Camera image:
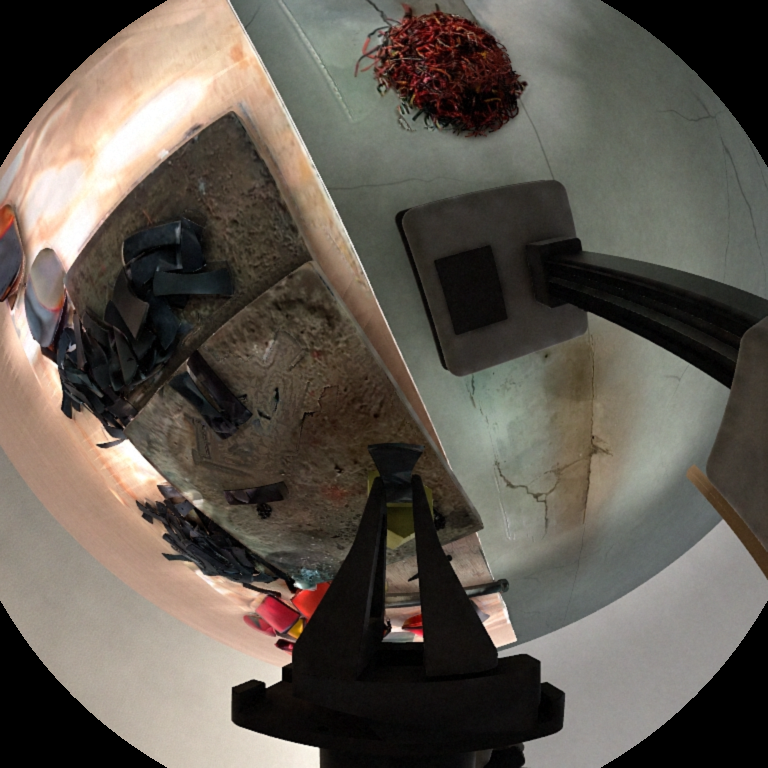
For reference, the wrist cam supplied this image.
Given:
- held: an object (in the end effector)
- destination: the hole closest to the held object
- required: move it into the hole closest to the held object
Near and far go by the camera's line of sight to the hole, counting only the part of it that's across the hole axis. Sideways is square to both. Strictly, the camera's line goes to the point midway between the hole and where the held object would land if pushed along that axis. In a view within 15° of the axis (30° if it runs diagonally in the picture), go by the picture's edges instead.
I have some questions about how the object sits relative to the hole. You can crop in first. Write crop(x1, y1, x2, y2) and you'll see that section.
crop(350, 400, 490, 540)
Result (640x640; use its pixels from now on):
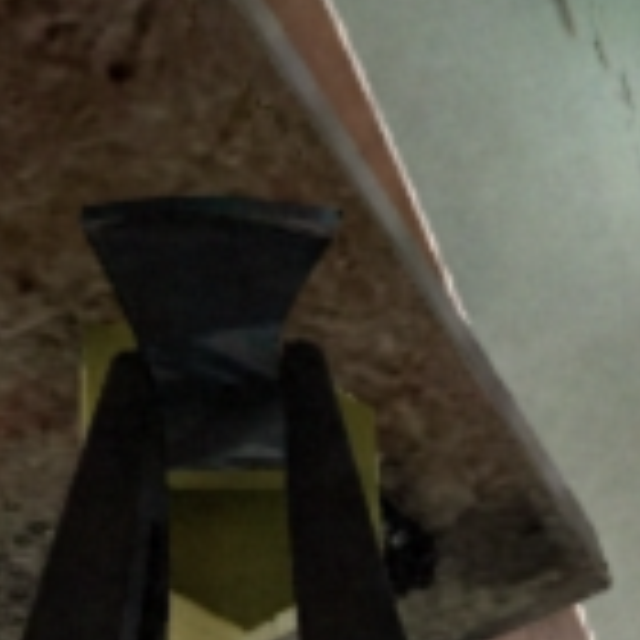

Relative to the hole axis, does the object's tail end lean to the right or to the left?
Left

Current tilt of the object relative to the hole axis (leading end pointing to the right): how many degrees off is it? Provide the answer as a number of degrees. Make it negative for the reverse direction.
11
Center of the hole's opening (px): x=244, y=479
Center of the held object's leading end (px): x=252, y=465
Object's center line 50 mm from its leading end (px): x=218, y=273
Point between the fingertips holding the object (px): x=220, y=364
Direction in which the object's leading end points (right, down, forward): [0.11, 0.64, 0.76]
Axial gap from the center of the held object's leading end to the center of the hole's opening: 5.7 mm
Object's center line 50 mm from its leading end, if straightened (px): x=356, y=286
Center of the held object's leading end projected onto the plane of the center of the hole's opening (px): x=244, y=478
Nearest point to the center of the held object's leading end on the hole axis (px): x=252, y=466
